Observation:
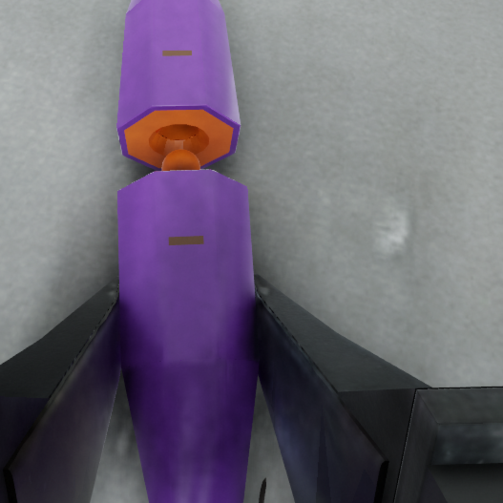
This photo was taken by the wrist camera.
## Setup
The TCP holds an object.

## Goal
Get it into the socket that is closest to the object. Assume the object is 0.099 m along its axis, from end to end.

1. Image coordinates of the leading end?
[180, 152]
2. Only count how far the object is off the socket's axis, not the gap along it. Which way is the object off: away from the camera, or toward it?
away
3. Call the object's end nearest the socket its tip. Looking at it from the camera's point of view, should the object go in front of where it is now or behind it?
front
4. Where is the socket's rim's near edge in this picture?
[178, 124]
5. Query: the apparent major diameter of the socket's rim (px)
58 px
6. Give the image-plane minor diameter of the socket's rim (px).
31 px
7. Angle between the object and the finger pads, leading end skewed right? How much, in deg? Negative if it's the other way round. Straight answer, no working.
-1
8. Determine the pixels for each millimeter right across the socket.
3.5
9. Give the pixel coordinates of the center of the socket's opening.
[179, 141]
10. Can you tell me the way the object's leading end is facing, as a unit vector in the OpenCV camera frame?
[-0.05, -0.90, 0.43]
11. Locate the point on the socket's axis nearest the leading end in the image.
[179, 148]
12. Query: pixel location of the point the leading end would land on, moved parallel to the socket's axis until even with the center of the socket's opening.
[180, 144]
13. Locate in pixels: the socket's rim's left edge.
[149, 142]
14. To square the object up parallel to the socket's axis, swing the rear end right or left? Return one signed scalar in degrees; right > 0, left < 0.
-1
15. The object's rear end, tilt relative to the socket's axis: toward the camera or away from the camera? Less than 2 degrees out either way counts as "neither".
neither
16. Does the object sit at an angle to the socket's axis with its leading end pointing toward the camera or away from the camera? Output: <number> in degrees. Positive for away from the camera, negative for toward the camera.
-1
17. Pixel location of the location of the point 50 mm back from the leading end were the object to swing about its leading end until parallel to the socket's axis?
[186, 329]
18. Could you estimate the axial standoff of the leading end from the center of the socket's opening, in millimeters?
2.5 mm
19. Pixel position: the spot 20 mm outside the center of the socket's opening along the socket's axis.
[181, 204]
